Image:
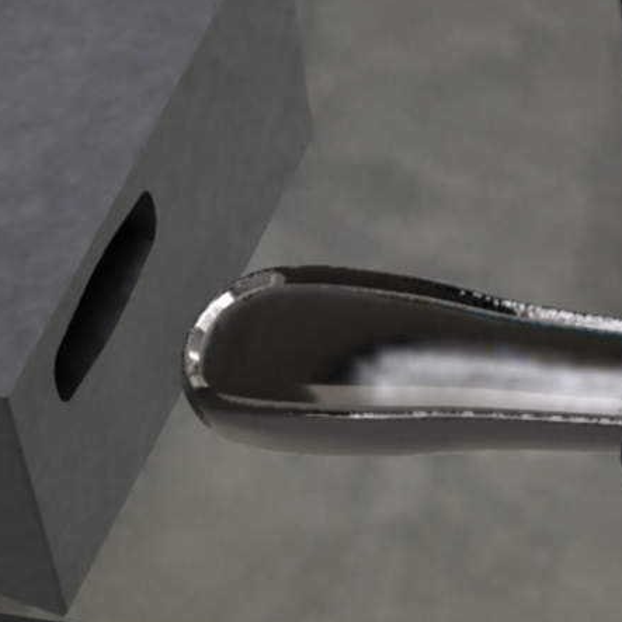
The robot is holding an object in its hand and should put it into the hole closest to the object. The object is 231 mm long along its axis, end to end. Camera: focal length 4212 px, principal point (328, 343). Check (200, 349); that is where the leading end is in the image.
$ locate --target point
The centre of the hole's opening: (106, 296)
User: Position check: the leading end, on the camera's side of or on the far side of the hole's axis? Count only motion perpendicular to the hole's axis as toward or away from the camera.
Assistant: Camera's side
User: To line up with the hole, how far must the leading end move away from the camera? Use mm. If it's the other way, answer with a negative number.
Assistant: 2
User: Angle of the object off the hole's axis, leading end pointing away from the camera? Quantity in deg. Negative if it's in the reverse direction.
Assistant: 21
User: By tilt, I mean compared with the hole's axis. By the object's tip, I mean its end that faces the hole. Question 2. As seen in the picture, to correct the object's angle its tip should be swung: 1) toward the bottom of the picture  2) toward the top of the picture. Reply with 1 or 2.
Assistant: 2
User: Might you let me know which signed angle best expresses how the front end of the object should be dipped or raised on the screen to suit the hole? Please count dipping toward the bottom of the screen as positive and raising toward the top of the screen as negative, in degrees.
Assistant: -10°
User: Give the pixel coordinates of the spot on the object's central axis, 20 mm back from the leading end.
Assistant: (357, 363)
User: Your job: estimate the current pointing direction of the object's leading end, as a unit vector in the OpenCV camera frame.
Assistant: [-0.81, -0.07, 0.58]
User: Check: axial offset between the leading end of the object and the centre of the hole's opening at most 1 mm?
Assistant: No
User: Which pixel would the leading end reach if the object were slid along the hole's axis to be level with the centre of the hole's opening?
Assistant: (93, 314)
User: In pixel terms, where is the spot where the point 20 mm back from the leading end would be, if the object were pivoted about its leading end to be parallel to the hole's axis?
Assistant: (377, 407)
